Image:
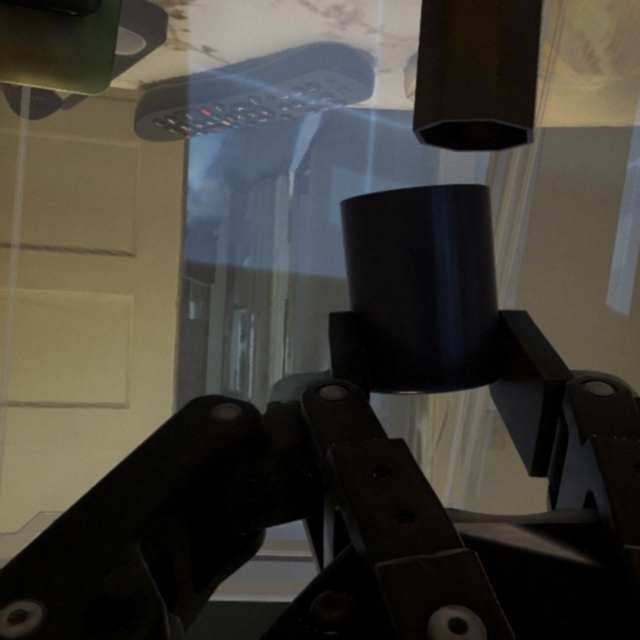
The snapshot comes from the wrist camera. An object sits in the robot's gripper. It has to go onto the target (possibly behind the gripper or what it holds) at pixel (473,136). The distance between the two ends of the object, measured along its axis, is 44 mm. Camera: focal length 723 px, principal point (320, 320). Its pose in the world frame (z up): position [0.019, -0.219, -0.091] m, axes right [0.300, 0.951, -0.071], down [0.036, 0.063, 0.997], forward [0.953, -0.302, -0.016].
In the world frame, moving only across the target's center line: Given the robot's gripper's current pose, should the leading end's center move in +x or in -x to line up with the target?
+x
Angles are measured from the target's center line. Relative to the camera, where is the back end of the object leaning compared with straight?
Away from the camera
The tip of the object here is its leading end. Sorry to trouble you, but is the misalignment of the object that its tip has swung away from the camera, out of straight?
No
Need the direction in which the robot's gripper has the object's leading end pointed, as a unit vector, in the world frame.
[-0.11, -0.13, -0.98]
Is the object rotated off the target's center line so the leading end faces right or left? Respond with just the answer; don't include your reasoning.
Left
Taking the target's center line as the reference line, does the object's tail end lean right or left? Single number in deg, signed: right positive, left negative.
8
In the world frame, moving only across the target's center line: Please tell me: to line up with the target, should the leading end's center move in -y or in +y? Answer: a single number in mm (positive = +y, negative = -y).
12.2
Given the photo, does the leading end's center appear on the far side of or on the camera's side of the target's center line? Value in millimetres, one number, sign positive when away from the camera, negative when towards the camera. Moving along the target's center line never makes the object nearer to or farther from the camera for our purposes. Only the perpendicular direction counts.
-3.2
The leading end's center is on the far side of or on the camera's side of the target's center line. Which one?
Camera's side
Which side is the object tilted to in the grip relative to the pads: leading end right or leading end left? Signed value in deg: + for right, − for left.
-5
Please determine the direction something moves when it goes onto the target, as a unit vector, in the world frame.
[0.00, 0.00, -1.00]
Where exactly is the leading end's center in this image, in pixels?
(413, 195)
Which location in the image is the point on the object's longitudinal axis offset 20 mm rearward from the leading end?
(420, 281)
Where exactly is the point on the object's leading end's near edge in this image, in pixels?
(412, 187)
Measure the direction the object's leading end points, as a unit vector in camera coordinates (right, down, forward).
[-0.09, -0.99, -0.05]
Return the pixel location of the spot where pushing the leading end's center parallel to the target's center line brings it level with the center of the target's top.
(418, 131)
